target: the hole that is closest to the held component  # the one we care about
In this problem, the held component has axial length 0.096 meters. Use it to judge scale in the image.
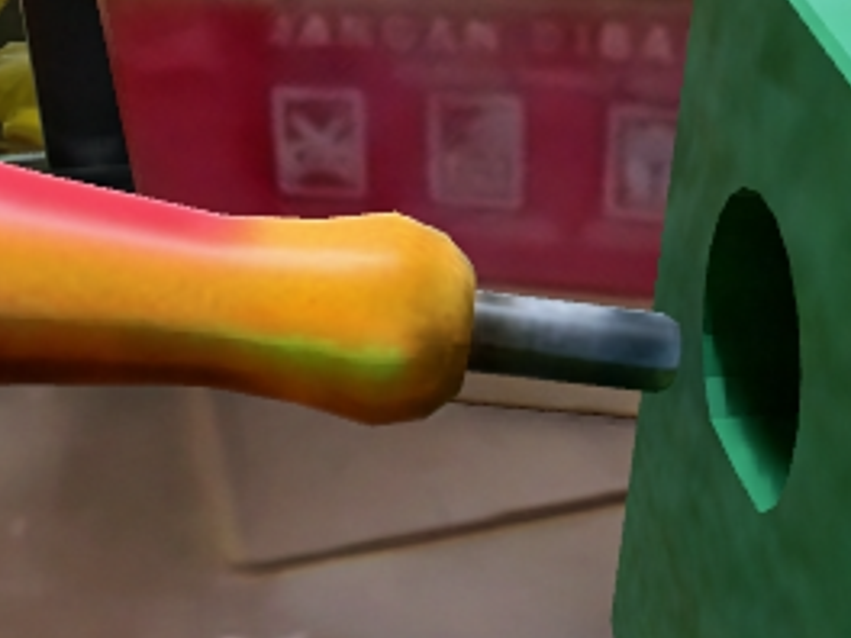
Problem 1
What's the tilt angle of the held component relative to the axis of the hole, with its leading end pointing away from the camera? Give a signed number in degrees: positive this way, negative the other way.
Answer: 5

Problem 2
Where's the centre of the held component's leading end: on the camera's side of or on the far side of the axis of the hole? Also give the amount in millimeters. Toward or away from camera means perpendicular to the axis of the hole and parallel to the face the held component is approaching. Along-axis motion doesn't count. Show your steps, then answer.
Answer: Leading end at (669, 354), hole at (744, 351)
Gap along the axis ≈ 3.1 mm
Pushed straight in, it lands at (709, 353)
Its miss has a component of 35.2 px away from the camera
Scale that way ≈ 3.72 px/mm
Offset = 35.2 / 3.72 = 9.5 mm
Final answer: far side, 9.5 mm

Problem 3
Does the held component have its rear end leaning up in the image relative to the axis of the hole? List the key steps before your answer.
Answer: Leading end at (669, 354)
30 mm back along its center line: (285, 308)
If it were straight, that would be at (285, 366)
The difference has a component of 56.7 px up in the image
At about 13.07 px/mm, that's 56.7 / 13.07 = 4.3 mm
Its rear end leans asin(4.3 / 30) = 8° that way, so its leading end points down in the image
Final answer: yes

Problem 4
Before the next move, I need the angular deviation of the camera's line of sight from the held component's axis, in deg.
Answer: 73 degrees

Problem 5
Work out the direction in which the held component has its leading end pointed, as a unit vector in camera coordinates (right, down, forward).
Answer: [0.99, 0.12, 0.10]
